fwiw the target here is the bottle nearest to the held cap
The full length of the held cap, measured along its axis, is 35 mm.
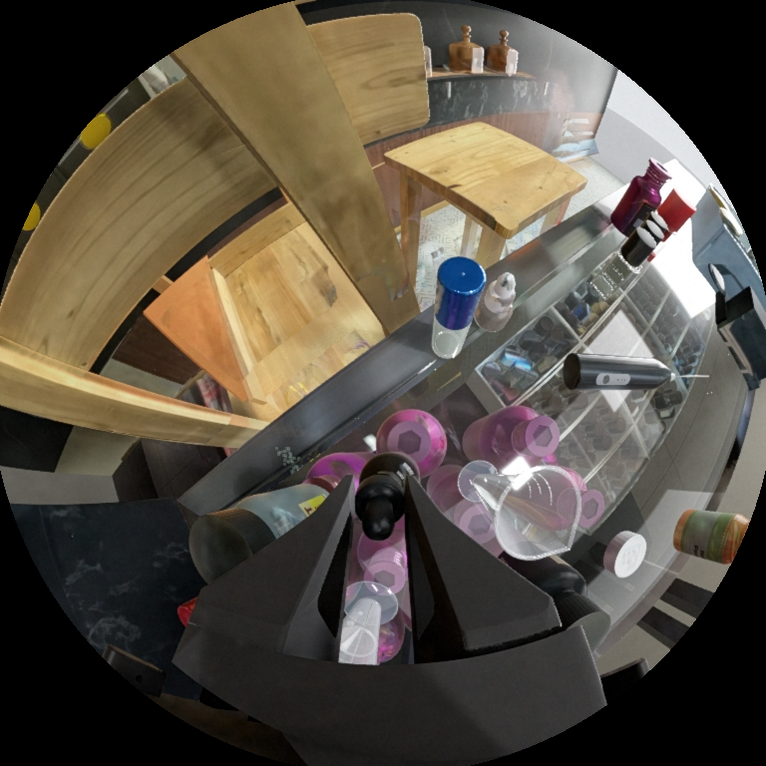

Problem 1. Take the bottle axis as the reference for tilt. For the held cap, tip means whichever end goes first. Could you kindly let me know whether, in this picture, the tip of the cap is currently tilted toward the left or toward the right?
The tip is tilted toward the left.
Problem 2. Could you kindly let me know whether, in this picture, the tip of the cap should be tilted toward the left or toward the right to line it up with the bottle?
The tip should be tilted toward the right.
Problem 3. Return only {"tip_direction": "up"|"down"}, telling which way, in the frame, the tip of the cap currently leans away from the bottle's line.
{"tip_direction": "up"}
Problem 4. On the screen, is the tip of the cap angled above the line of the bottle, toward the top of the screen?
Yes
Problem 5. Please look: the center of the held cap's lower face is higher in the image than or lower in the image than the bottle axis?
Lower
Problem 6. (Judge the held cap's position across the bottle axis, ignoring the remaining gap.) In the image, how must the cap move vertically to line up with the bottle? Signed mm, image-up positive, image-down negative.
+2.2 mm
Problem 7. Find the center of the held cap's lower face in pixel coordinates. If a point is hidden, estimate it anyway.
(380, 496)
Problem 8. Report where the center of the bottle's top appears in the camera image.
(383, 489)
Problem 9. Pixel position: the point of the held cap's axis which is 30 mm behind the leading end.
(378, 526)
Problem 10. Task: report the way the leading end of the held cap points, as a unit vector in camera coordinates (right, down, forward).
[0.01, 0.04, 1.00]
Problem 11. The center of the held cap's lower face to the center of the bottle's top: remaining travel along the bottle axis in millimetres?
Can't tell exactly from nearly end-on: roughly 0 to 14 mm. A look from the side would help.
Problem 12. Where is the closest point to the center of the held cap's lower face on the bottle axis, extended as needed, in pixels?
(381, 491)
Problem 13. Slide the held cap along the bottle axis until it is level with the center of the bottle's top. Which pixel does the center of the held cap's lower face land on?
(381, 494)
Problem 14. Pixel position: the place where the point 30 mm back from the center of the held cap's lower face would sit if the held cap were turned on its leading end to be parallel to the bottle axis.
(367, 510)
